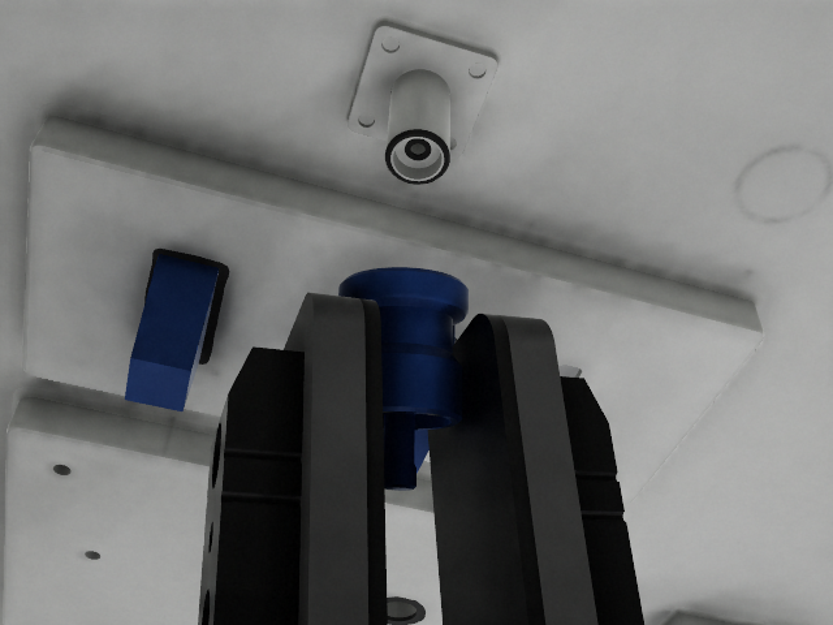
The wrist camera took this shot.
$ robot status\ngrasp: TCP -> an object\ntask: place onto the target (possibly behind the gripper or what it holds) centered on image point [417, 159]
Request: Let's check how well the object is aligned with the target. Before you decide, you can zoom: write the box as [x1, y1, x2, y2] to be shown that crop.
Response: [150, 105, 670, 625]
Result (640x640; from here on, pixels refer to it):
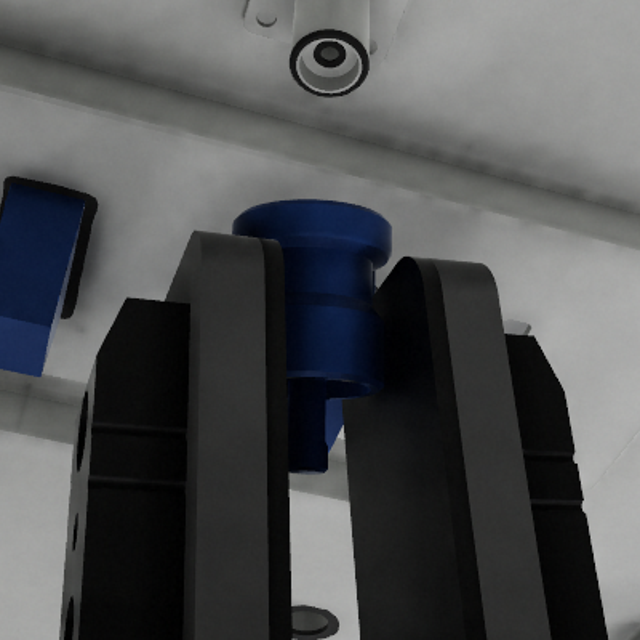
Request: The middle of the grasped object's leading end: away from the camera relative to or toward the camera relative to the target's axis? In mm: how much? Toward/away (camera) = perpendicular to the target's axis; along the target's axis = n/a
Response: 0.2 mm away
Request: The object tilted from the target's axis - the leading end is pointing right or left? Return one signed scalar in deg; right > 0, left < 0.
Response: -1.3
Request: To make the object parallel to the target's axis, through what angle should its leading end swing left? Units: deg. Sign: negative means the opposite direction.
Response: -1.3
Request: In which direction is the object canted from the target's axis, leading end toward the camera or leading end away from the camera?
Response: toward
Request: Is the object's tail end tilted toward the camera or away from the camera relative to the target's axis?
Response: away
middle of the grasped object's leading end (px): (312, 223)
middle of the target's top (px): (329, 66)
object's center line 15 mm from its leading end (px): (307, 389)
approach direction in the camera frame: [0.03, -0.69, 0.72]
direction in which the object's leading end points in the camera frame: [0.02, -0.96, 0.27]
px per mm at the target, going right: 9.6
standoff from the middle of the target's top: 24.2 mm
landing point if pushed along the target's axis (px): (321, 67)
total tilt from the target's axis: 30.5 degrees
